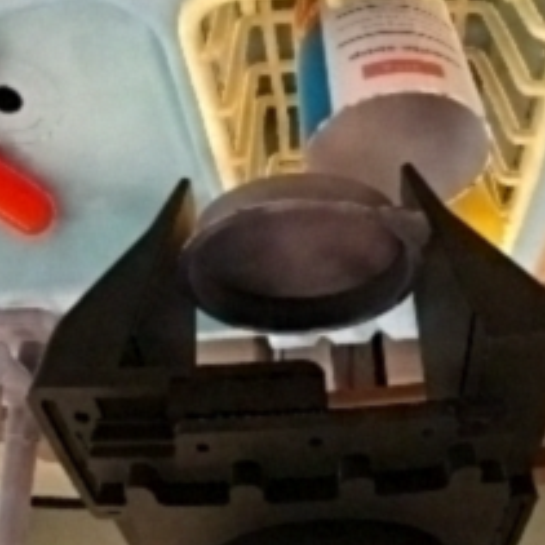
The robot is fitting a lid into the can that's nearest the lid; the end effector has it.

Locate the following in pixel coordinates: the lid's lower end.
(299, 243)
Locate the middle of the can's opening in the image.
(398, 161)
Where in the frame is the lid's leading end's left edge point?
(196, 255)
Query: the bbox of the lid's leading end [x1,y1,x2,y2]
[193, 172, 404, 296]
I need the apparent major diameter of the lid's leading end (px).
212
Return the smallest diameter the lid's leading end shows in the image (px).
123
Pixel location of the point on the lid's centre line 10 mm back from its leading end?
(300, 273)
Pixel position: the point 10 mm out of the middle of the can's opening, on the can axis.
(403, 185)
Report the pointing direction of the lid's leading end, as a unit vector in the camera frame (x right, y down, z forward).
[-0.06, -0.83, 0.55]
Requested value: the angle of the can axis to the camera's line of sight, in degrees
49
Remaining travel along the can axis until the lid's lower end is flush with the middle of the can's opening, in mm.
33.3 mm
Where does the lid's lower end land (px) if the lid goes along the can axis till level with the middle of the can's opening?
(294, 155)
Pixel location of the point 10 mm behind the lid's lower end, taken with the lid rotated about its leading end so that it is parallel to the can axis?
(300, 273)
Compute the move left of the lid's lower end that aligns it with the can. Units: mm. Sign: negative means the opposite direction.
-32.3
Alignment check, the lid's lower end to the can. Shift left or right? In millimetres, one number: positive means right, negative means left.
32.3
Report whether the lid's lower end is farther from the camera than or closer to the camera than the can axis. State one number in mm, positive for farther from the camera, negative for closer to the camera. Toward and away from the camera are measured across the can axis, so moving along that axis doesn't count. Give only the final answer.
-8.6
